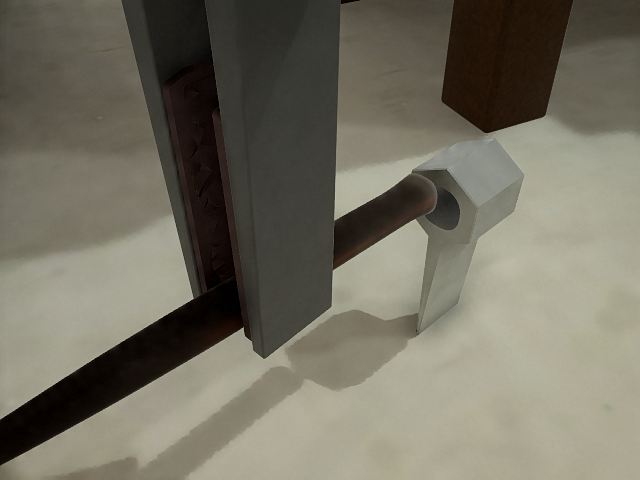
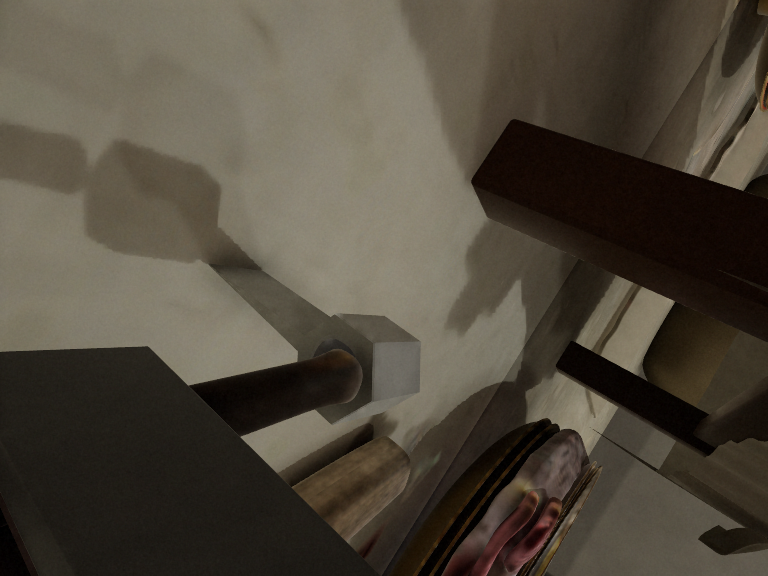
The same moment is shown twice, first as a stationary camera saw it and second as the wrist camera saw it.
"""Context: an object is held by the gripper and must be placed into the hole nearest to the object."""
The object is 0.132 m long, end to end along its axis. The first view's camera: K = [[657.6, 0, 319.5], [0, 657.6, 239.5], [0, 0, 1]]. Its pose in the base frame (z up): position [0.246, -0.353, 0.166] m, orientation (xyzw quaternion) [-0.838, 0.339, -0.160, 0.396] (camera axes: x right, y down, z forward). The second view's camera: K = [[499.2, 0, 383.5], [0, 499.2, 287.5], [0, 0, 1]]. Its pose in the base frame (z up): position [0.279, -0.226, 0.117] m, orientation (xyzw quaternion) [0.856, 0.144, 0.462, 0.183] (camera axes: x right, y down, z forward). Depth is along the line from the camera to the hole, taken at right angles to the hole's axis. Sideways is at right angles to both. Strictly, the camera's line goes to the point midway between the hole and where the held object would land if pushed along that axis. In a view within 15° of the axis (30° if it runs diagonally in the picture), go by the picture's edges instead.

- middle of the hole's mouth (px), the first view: (439, 207)
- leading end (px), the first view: (422, 191)
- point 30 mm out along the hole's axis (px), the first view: (367, 255)
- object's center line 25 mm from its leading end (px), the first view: (364, 226)
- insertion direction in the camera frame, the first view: [0.72, -0.44, 0.54]
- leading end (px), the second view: (343, 374)
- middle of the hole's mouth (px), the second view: (332, 368)
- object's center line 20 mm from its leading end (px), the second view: (283, 392)
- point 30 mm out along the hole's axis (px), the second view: (233, 378)
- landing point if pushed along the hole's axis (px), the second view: (356, 373)
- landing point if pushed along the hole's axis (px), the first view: (434, 184)

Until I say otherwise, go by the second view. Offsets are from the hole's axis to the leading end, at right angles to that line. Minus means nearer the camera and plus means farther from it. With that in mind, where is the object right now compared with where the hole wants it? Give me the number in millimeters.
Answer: -6.9 mm

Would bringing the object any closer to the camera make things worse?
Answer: Yes

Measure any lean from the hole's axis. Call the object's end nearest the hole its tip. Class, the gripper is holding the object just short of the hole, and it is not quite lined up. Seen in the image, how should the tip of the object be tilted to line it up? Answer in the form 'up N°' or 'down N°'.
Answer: down 6°

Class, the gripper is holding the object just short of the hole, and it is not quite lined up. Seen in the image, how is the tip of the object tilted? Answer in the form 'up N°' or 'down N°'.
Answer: up 6°

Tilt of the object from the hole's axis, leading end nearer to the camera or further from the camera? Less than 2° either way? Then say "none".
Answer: further
